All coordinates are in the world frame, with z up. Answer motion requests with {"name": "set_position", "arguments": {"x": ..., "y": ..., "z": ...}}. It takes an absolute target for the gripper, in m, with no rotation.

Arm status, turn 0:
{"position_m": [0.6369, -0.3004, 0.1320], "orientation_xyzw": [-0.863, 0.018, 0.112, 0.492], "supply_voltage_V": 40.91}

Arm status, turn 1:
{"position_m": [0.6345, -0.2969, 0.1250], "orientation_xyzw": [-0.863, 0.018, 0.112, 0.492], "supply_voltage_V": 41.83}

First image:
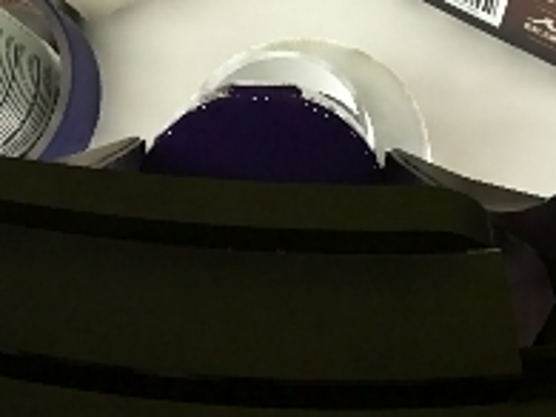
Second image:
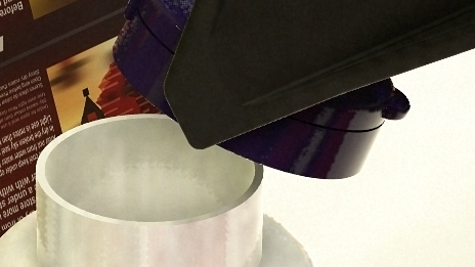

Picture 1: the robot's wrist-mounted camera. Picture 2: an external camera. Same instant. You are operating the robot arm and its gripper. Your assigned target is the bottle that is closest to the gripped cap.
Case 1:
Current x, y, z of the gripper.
[0.6345, -0.2969, 0.1250]
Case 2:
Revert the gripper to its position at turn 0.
{"name": "set_position", "arguments": {"x": 0.6369, "y": -0.3004, "z": 0.1320}}
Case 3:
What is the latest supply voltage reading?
41.83 V
